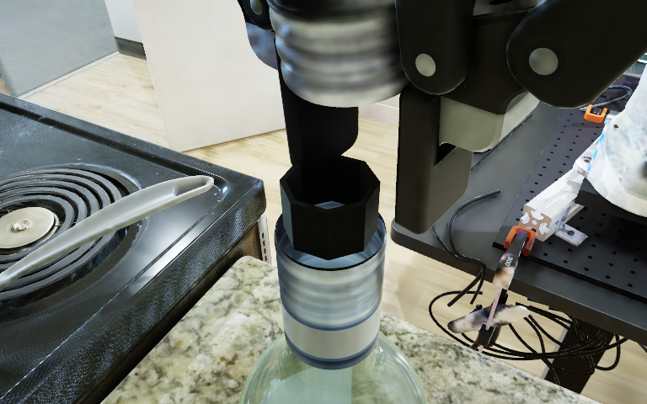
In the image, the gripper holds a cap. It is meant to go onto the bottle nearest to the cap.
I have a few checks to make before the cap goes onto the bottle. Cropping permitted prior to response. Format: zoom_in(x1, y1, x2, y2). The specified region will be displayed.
zoom_in(210, 0, 510, 300)
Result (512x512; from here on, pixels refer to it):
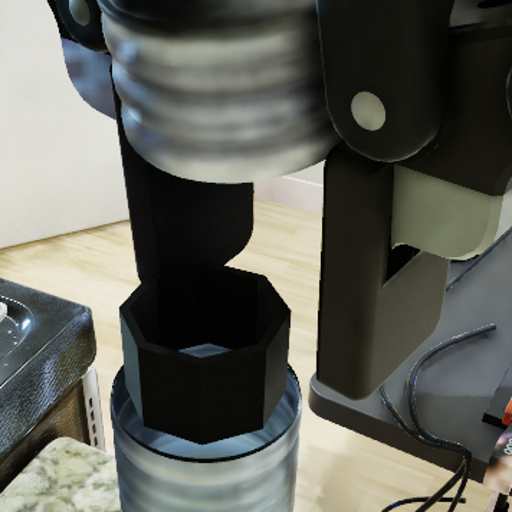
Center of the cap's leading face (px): (245, 112)
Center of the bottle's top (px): (205, 309)
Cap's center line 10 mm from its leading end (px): (238, 34)
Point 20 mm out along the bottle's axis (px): (203, 182)
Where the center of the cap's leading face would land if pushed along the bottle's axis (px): (241, 304)
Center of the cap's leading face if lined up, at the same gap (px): (202, 117)
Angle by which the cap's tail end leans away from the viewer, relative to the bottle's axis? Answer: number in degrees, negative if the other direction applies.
-7.3
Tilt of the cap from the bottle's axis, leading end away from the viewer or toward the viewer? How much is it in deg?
7.3 degrees away
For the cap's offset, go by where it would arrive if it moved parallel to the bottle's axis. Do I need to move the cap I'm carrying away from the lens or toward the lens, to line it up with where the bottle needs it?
I need to move it toward the lens.
